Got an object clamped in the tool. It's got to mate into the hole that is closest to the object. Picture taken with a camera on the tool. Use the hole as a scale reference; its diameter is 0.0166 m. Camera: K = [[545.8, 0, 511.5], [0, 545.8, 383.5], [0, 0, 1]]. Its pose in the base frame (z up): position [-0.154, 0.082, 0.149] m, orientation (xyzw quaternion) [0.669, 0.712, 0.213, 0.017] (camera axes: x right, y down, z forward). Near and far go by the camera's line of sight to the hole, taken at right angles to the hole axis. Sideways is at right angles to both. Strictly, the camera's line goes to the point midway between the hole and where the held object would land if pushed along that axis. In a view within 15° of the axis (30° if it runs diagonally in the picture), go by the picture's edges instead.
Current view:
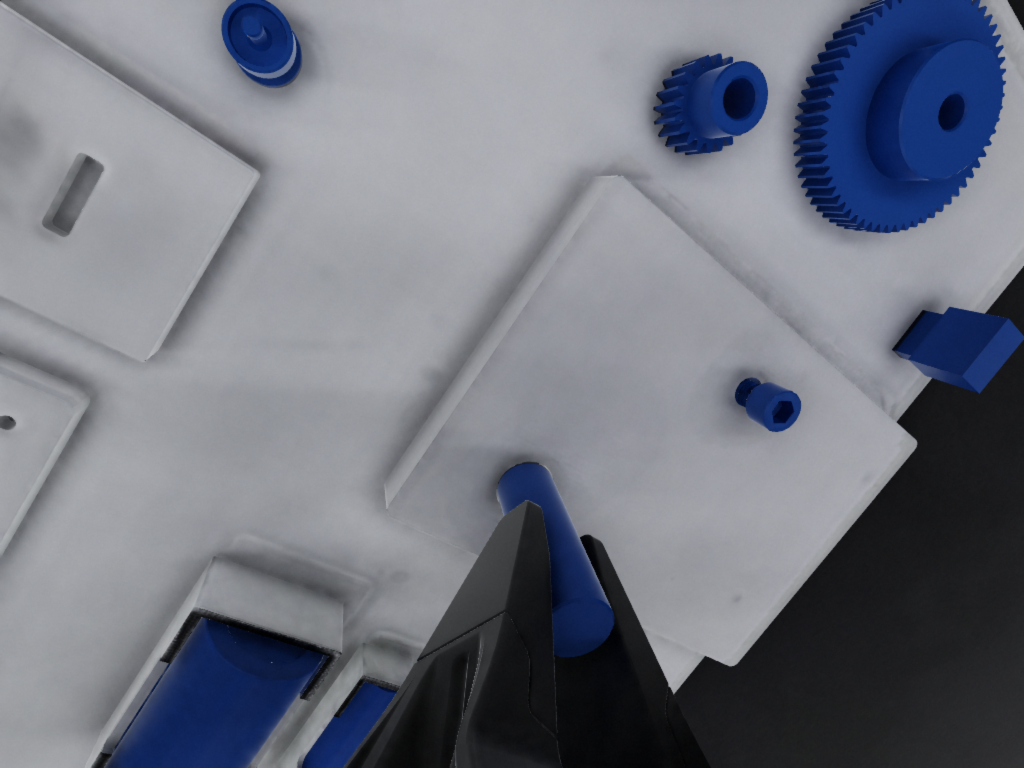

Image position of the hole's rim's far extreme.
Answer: [537, 510]
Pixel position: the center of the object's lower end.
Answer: [524, 486]
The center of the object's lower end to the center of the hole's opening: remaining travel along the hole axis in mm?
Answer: 3.3 mm
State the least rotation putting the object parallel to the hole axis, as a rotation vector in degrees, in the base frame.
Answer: [-4, -5, 0]
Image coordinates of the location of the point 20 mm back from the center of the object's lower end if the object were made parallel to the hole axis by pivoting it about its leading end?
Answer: [548, 527]
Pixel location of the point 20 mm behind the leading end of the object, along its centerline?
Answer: [541, 533]
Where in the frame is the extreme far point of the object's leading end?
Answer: [536, 505]
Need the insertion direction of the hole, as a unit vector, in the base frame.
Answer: [0.00, 0.00, -1.00]
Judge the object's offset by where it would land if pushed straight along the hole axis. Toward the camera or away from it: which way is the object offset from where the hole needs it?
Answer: Toward
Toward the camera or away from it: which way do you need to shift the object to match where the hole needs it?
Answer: Away
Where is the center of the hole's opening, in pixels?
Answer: [525, 488]
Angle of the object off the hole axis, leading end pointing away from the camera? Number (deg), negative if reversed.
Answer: -1.8
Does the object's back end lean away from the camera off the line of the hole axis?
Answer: Yes
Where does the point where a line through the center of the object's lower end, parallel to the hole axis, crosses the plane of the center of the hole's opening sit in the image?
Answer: [521, 480]
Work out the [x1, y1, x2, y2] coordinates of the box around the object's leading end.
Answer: [497, 461, 552, 509]
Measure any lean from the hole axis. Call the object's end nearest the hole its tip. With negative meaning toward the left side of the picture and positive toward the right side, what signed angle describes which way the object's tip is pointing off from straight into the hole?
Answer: +5.9°
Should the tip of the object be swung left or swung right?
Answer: It should be swung left.
